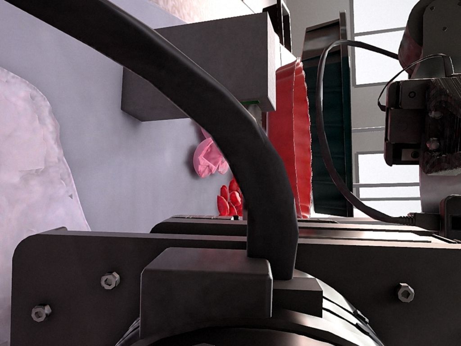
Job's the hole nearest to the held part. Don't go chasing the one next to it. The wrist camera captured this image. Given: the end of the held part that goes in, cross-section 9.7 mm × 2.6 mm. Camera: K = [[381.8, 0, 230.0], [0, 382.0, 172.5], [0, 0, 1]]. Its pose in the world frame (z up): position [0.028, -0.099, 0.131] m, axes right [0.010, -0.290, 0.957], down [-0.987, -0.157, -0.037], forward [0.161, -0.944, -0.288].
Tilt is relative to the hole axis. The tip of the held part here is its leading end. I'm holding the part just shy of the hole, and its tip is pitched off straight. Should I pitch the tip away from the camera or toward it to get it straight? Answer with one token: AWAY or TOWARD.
AWAY

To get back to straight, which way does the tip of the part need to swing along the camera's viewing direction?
Away from the camera

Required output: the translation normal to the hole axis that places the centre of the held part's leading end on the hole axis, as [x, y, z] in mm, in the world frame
[0.0, 2.0, -1.8]

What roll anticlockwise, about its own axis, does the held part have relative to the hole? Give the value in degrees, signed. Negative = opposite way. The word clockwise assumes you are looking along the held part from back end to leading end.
-13

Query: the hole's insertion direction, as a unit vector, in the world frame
[1.00, 0.00, 0.00]

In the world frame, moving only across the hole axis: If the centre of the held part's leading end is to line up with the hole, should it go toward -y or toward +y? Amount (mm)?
2.0 mm +y

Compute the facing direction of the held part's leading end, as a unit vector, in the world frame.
[0.99, 0.14, 0.03]

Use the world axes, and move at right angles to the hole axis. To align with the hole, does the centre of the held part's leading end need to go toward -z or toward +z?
-z

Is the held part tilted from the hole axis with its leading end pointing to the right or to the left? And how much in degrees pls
0°

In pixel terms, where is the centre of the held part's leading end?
[252, 104]

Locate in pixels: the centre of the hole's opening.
[247, 102]

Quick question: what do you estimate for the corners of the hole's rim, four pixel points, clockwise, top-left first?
[235, 102], [257, 100], [259, 102], [237, 104]

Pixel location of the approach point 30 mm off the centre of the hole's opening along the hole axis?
[247, 166]

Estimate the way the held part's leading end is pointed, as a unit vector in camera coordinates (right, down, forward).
[-0.01, -1.00, 0.02]

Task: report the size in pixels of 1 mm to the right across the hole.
2.1

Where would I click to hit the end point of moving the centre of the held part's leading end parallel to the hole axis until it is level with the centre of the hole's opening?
[252, 103]
